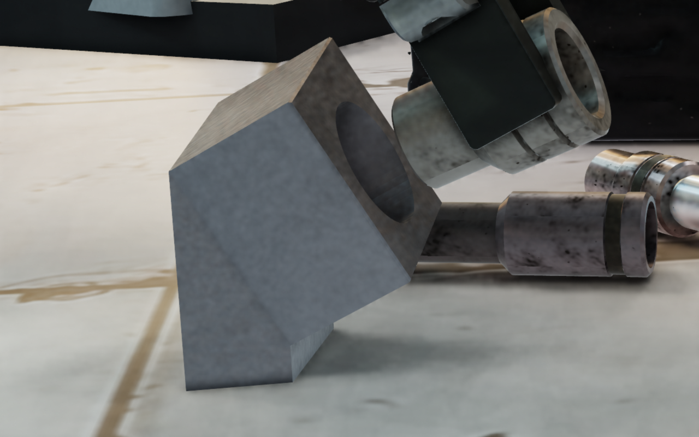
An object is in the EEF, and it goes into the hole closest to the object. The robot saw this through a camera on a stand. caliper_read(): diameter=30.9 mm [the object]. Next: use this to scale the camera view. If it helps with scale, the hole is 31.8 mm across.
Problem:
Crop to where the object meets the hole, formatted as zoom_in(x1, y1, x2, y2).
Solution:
zoom_in(260, 0, 630, 370)
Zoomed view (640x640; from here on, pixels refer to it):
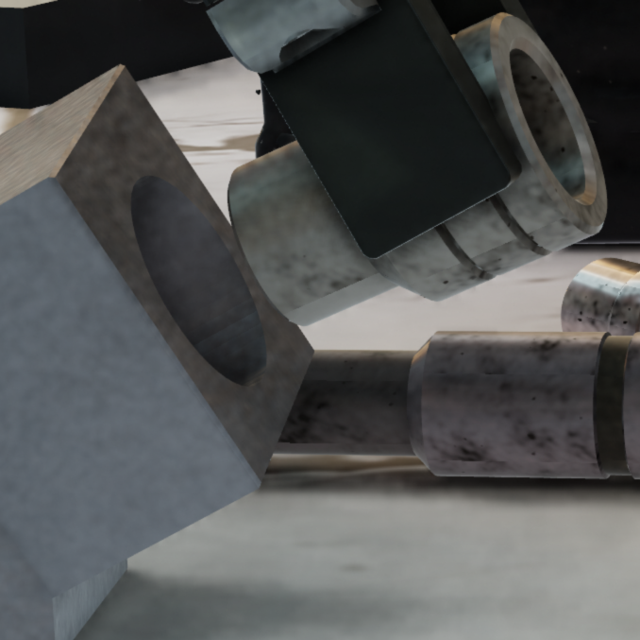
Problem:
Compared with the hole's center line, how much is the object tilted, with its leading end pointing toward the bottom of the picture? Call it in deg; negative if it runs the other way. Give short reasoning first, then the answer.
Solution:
Leading end at (269,247)
30 mm back along its center line: (468,159)
If it were straight, that would be at (460,141)
The difference has a component of 19.3 px toward the bottom of the picture
At about 7.72 px/mm, that's 19.3 / 7.72 = 2.5 mm
Its tail end leans asin(2.5 / 30) = 5° that way, so its leading end points toward the top of the picture
Answer: -5
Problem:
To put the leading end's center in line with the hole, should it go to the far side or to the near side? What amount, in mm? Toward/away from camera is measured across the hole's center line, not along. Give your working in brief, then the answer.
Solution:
Leading end at (269,247), hole at (199,280)
Gap along the axis ≈ 11.9 mm
Pushed straight in, it lands at (196,288)
Its miss has a component of 7.0 px to the near side
Scale that way ≈ 2.6 px/mm
Offset = 7.0 / 2.6 = 2.7 mm
Answer: 2.7 mm to the far side
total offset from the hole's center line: 2.8 mm
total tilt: 5°
